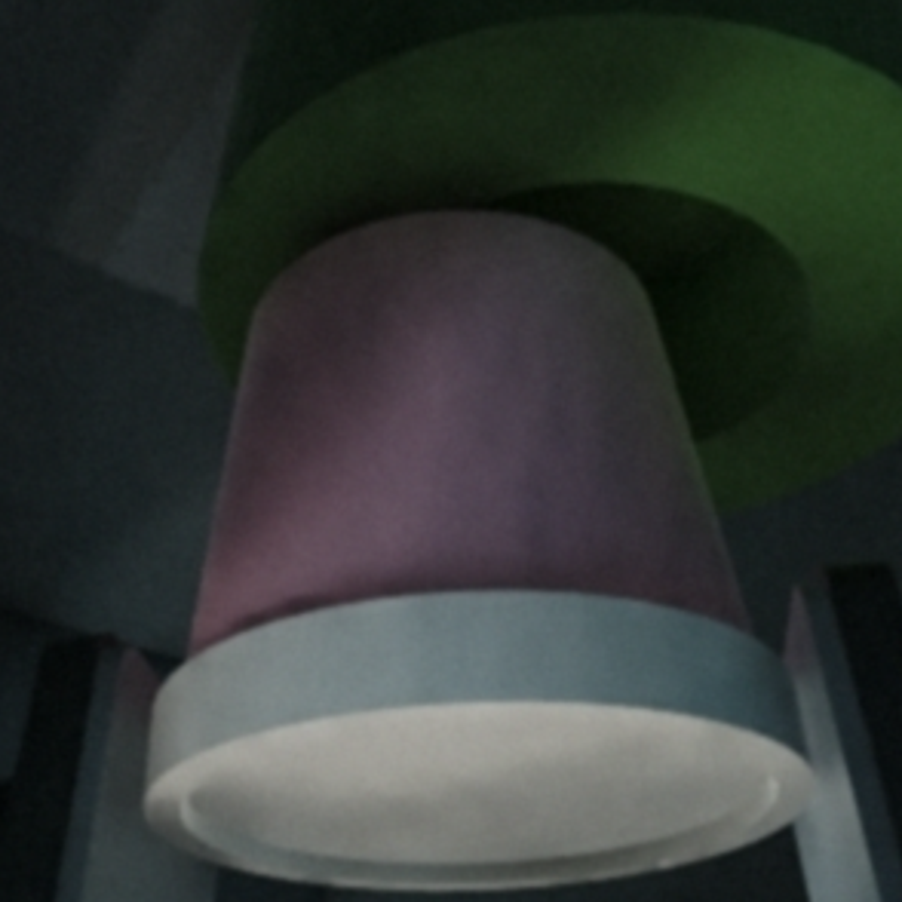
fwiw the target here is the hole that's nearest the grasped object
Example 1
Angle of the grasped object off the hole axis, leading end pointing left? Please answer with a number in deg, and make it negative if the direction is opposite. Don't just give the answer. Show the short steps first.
Leading end at (450, 350)
50 mm back along its center line: (475, 817)
If it were straight, that would be at (426, 814)
The difference has a component of 48.6 px right
At about 11.72 px/mm, that's 48.6 / 11.72 = 4.1 mm
Its back end leans asin(4.1 / 50) = 5° that way, so its leading end points left
Answer: 5
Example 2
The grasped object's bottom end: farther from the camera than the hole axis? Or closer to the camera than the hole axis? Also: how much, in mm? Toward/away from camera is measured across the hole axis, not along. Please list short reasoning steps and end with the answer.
Leading end at (450, 350), hole at (582, 344)
Gap along the axis ≈ 4.2 mm
Pushed straight in, it lands at (451, 321)
Its miss has a component of 22.9 px closer to the camera
Scale that way ≈ 5.56 px/mm
Offset = 22.9 / 5.56 = 4.1 mm
Answer: Closer, 4.1 mm
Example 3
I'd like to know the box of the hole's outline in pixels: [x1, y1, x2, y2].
[361, 183, 815, 463]
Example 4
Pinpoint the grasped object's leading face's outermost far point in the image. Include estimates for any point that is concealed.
(457, 456)
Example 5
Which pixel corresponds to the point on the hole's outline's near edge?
(595, 181)
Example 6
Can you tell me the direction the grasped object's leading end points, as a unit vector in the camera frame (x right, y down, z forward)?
[-0.02, -0.82, 0.57]
